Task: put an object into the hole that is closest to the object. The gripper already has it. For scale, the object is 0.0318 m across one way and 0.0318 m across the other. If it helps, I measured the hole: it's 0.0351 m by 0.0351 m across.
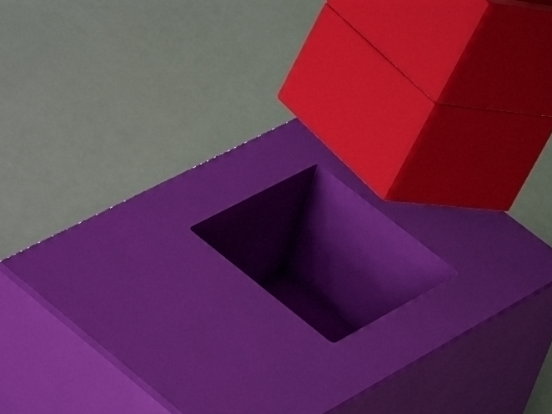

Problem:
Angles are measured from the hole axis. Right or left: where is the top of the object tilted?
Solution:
right
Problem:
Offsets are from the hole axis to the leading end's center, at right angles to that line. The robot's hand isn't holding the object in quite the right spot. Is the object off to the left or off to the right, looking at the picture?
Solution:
It's off to the right.
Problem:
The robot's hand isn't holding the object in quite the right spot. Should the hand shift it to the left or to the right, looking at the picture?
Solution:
It should shift it to the left.
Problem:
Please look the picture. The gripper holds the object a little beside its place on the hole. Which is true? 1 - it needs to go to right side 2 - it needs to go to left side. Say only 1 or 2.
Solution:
2
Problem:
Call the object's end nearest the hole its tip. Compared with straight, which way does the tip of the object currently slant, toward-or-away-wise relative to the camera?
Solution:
Toward the camera
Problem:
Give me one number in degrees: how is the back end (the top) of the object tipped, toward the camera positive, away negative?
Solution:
-16°
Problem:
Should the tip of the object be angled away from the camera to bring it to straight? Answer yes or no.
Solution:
yes
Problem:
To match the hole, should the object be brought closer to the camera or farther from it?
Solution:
Farther
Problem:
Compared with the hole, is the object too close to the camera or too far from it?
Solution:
Too close
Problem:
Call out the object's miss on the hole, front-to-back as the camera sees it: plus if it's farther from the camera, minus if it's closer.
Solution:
-2.9 mm
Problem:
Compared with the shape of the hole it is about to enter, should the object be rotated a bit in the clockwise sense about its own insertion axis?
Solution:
No
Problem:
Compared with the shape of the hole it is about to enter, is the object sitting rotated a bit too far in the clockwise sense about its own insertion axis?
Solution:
Yes
